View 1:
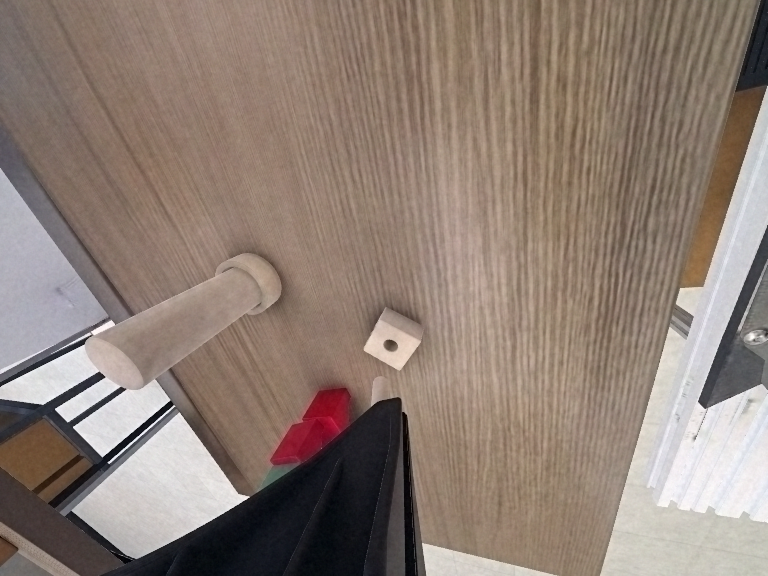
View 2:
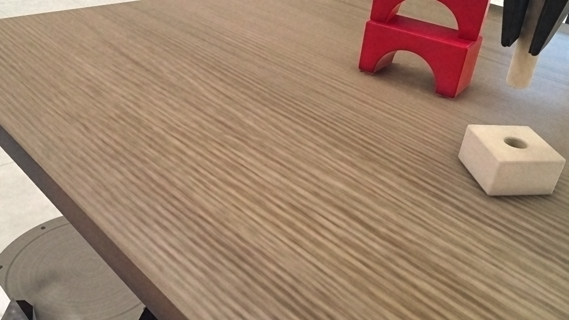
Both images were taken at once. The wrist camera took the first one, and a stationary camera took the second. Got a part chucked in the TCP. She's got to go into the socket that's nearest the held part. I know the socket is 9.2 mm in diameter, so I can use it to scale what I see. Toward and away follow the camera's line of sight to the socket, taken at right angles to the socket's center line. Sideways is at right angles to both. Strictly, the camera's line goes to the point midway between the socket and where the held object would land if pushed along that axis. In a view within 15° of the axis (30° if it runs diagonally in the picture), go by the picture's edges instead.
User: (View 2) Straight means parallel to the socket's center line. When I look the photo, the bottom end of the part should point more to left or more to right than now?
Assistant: left
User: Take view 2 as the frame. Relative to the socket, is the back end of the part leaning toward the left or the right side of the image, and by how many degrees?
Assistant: Toward the left side, 2 degrees
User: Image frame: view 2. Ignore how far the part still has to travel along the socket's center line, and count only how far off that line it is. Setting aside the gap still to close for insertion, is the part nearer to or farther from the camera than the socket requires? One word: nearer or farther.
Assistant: farther
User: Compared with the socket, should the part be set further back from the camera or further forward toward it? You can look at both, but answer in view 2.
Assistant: Further forward
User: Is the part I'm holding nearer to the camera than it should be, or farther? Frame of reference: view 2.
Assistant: It's farther than it should be.
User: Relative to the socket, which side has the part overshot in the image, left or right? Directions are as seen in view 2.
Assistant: Left
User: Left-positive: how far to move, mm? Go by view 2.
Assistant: -7 mm
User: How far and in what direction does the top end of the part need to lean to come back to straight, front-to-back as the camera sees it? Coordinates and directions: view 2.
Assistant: 15° away from the camera
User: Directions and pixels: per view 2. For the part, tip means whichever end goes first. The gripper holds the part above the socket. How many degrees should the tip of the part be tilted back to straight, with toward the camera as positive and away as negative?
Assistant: +15°
